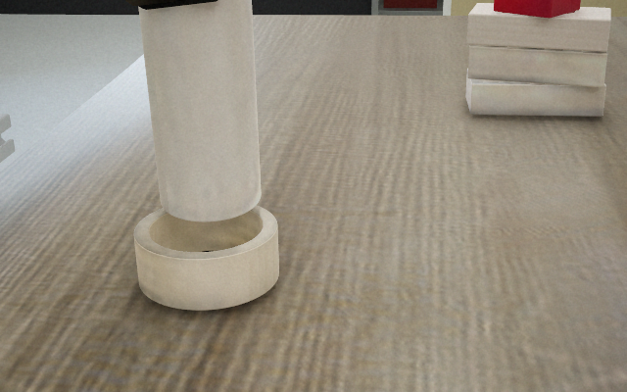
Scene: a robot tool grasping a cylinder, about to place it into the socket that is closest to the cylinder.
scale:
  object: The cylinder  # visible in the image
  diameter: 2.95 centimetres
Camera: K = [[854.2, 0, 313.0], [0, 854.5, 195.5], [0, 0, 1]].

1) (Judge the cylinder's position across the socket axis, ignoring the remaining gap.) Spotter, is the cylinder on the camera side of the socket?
No

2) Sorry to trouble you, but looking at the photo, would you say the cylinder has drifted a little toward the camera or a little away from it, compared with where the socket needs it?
away

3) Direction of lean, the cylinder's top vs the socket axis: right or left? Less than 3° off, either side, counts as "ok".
ok

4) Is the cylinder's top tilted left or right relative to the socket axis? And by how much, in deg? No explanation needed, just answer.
left, 1°

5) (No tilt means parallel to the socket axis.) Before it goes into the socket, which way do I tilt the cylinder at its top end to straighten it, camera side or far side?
Far side

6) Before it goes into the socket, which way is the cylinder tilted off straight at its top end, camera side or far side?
Camera side

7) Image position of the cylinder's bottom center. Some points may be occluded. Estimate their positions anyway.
(211, 197)

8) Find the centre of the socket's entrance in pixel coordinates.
(206, 226)

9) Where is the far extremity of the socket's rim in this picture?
(205, 204)

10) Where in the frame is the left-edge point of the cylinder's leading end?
(160, 201)

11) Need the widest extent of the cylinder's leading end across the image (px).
101 px

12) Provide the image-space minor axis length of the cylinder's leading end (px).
47 px

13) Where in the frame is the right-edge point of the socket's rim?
(263, 222)

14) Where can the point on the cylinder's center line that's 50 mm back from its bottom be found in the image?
(197, 32)

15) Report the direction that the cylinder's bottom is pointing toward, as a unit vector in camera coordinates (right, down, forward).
[0.01, 0.88, 0.47]

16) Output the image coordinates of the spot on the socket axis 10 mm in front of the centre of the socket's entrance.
(204, 194)

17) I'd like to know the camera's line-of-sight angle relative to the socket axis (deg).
66°

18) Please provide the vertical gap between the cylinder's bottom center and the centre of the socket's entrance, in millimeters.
5.1 mm

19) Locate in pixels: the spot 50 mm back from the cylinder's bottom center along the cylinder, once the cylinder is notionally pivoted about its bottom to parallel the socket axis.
(199, 28)

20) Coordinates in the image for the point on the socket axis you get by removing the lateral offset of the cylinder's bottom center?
(205, 210)

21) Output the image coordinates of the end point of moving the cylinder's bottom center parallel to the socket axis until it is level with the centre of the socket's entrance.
(212, 213)
